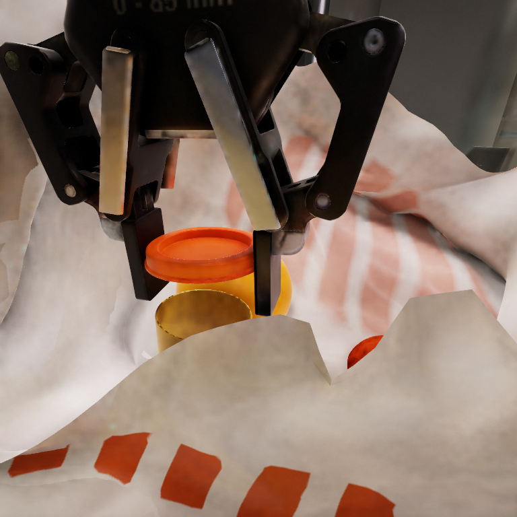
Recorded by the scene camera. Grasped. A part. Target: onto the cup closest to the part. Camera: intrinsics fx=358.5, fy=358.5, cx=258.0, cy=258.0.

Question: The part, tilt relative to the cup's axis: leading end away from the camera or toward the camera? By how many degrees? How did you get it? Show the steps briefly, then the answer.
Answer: If it were straight, the part would be seen about 65° from end-on
It's seen about 69° from end-on
Its top leans 69 - 65 = 4° away from the camera, so its leading end points toward the camera
So: toward, 4 degrees

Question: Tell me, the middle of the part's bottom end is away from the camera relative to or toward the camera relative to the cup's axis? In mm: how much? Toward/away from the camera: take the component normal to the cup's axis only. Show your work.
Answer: Leading end at (206,259), cup at (204,312)
Gap along the axis ≈ 28.1 mm
Pushed straight on, it lands at (205,313)
Its miss has a component of 0.9 px toward the camera
Scale that way ≈ 1.17 px/mm
Offset = 0.9 / 1.17 = 0.8 mm
So: toward, 0.8 mm

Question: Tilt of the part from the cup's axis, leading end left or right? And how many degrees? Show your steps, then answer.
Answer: Leading end at (206,259)
10 mm back along its center line: (204,237)
If it were straight, that would be at (206,238)
The difference has a component of 2.4 px left
At about 2.36 px/mm, that's 2.4 / 2.36 = 1.0 mm
Its top leans asin(1.0 / 10) = 6° that way, so its leading end points right
So: right, 6 degrees

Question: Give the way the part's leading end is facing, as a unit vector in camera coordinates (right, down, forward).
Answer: [0.04, 0.93, 0.36]

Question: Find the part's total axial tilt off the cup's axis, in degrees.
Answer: 7 degrees
